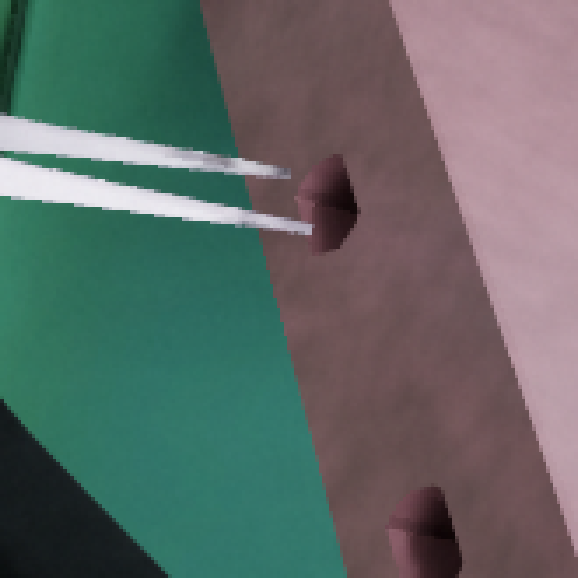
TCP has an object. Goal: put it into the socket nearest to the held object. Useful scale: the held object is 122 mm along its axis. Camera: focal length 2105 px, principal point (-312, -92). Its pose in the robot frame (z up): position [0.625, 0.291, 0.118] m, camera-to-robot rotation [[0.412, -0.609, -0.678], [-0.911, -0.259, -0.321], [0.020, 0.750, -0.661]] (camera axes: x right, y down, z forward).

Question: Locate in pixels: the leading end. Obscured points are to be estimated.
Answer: (297, 200)
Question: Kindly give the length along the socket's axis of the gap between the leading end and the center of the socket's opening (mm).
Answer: 2.2
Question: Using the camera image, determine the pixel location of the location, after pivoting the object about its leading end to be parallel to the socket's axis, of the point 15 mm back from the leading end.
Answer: (133, 157)
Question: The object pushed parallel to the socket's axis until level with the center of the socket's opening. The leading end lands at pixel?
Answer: (321, 206)
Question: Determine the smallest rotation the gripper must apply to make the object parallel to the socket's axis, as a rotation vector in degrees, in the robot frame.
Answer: [-7, 0, 1]
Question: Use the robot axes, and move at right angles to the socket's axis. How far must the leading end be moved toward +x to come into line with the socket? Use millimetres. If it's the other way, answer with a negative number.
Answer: 0.6
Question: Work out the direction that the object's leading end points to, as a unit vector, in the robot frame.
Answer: [-0.02, -0.99, -0.12]
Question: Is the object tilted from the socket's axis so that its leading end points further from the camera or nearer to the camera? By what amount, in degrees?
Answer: 5° further
